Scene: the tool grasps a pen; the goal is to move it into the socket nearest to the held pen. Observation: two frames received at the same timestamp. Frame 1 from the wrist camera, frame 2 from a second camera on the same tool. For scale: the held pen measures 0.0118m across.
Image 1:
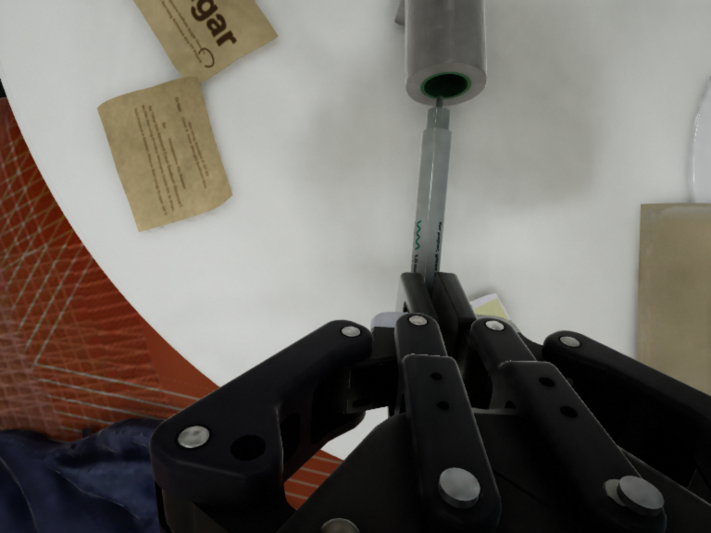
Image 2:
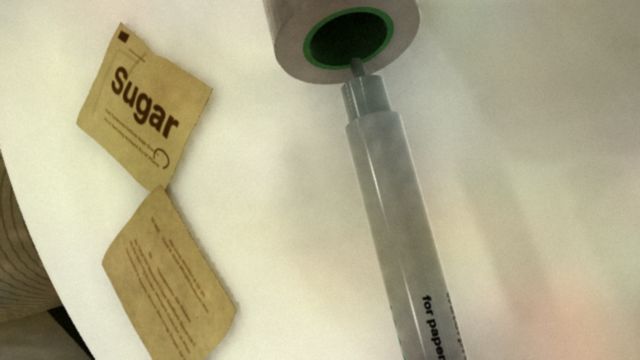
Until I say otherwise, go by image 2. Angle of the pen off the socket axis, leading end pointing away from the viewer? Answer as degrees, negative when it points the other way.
-6

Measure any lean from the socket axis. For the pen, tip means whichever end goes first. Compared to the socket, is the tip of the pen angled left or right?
Right.

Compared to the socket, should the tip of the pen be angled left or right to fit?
Left.
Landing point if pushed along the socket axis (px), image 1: [440, 90]
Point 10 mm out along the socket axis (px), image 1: [445, 110]
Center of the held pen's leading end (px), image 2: [354, 58]
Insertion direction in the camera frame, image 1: [0.02, -0.99, 0.16]
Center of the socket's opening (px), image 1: [445, 86]

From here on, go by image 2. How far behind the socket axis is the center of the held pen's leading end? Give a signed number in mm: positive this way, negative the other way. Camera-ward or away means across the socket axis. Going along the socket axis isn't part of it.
3.6

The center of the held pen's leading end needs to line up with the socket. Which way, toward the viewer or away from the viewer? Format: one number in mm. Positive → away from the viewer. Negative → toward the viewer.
-3.6
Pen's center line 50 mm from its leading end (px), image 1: [429, 220]
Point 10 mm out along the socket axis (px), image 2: [360, 80]
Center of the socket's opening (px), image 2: [348, 40]
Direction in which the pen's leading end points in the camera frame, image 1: [0.10, -0.99, 0.07]
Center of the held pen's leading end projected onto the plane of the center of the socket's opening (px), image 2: [352, 50]
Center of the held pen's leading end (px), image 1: [440, 95]
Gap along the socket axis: 2.1 mm
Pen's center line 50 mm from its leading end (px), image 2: [417, 293]

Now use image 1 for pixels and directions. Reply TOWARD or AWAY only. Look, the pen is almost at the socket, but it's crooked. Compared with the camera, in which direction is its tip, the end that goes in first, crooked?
TOWARD
